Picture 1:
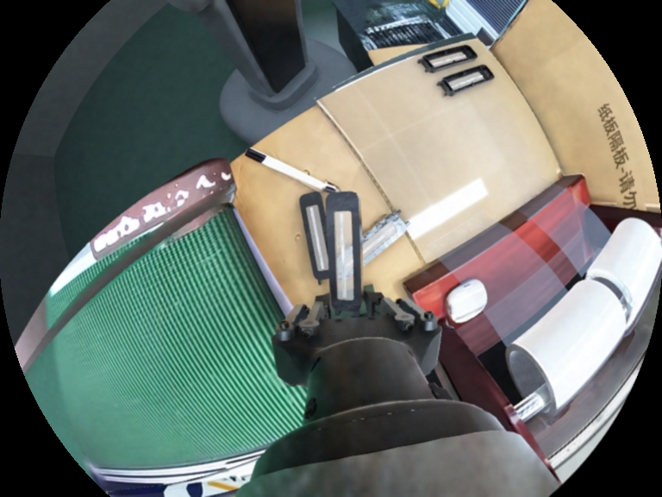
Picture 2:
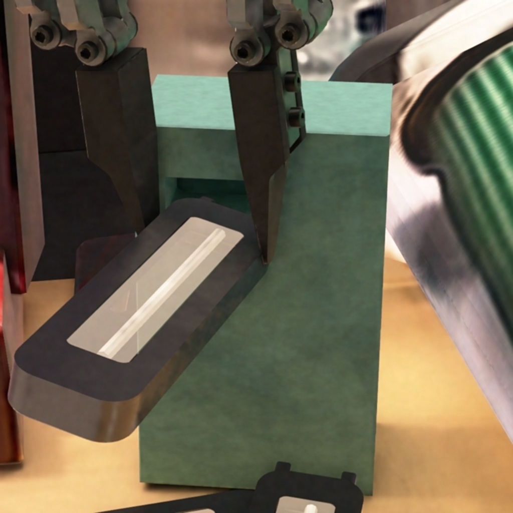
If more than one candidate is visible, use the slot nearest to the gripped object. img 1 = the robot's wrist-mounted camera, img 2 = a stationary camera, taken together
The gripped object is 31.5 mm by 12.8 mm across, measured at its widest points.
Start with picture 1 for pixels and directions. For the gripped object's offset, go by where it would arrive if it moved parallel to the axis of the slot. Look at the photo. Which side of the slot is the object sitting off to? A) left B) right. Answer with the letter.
A
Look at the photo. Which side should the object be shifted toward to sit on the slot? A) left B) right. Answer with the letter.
B
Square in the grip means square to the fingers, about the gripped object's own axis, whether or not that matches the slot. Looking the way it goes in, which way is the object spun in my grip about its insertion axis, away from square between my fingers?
Clockwise
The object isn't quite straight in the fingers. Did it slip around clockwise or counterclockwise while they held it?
It slipped around clockwise, 18 degrees.
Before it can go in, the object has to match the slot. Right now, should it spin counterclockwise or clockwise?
counterclockwise
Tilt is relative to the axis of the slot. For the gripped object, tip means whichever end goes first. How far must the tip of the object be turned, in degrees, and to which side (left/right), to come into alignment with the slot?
14 degrees, right
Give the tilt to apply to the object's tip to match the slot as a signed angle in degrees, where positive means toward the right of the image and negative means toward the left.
+14°
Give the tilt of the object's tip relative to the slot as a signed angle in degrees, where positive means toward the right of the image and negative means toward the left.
-14°
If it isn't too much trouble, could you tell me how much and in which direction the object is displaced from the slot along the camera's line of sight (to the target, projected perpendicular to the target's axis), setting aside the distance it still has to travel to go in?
4.7 mm away from the camera
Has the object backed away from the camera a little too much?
Yes
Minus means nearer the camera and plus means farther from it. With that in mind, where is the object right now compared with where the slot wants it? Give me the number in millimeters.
+4.7 mm
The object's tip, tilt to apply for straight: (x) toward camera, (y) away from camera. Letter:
x
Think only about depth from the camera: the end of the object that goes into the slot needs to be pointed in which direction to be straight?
Toward the camera
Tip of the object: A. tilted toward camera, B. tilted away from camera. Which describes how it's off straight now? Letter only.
B
